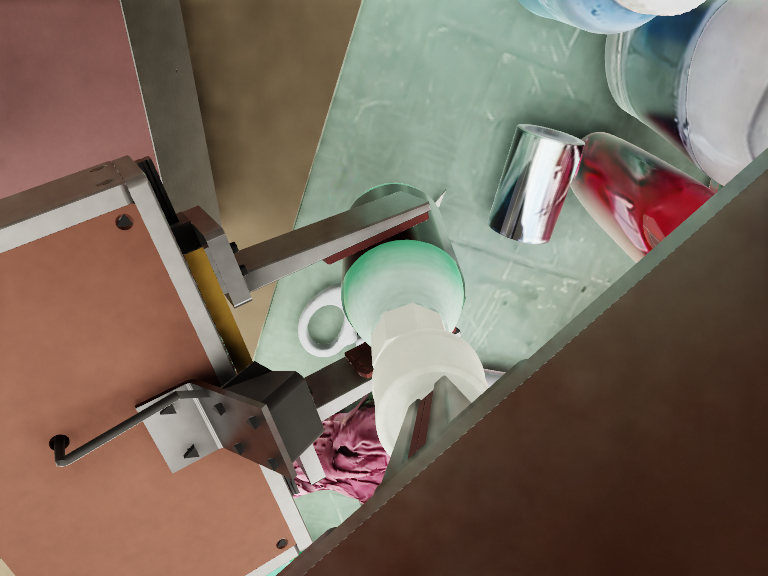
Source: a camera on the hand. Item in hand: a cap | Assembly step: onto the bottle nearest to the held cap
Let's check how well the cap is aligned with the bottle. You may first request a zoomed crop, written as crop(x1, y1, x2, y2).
crop(300, 260, 560, 520)
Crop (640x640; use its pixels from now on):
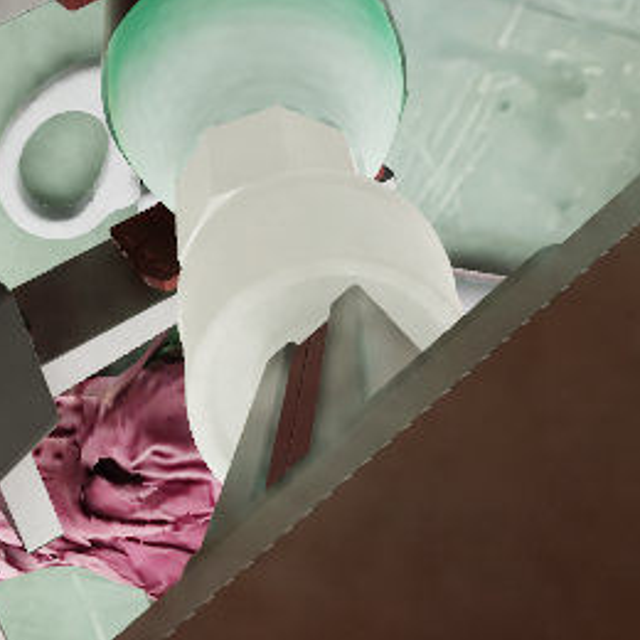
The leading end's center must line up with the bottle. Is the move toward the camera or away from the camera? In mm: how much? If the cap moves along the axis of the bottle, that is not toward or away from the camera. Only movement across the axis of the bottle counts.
away, 5.7 mm
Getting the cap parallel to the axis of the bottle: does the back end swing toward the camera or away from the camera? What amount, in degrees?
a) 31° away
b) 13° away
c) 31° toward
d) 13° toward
b
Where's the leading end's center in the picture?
[313, 294]
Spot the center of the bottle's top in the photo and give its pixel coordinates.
[282, 261]
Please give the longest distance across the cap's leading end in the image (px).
274 px
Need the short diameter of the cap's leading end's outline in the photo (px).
253 px
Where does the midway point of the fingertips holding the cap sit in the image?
[389, 409]
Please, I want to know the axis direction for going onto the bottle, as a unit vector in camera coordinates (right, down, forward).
[-0.04, -0.46, 0.89]
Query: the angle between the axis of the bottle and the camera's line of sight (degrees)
35°
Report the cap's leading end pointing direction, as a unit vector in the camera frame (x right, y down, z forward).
[-0.02, -0.24, 0.97]
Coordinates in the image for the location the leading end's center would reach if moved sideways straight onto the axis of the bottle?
[294, 338]
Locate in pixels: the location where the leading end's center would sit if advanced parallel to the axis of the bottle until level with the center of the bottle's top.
[300, 219]
